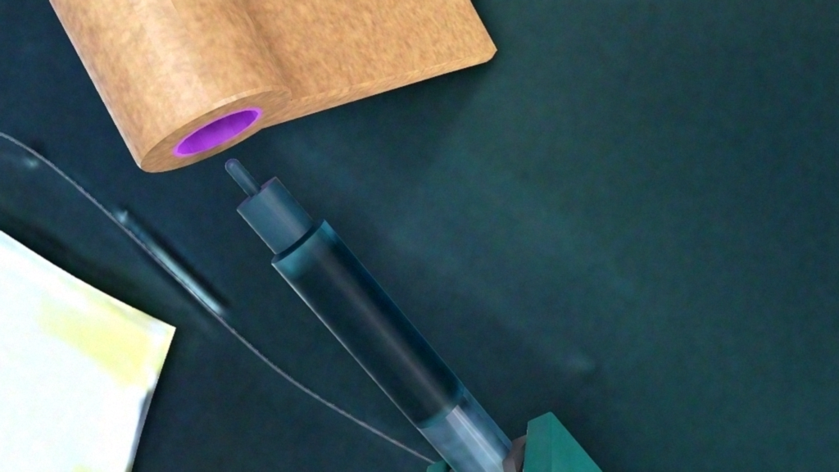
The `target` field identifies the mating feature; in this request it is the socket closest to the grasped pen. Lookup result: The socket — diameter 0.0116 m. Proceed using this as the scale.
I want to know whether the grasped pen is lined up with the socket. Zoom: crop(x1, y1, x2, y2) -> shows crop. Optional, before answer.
crop(30, 20, 450, 440)
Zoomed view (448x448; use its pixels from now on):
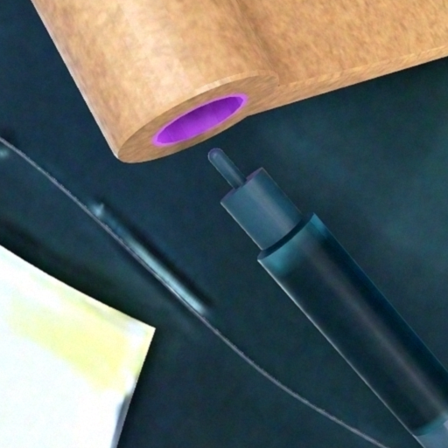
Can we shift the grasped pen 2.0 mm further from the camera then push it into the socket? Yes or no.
No. Swing the grasped pen's rear end 13° to the left and 14° nearer to the camera, pivoting on its leading end. Then make that move, and slide it straight in.
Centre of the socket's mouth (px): (200, 120)
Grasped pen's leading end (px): (210, 149)
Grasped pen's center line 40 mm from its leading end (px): (411, 382)
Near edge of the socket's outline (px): (194, 109)
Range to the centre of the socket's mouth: 11.1 cm
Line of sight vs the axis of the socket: 76°
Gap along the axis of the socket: 4.3 mm
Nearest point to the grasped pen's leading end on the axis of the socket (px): (217, 150)
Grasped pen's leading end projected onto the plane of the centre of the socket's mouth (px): (194, 118)
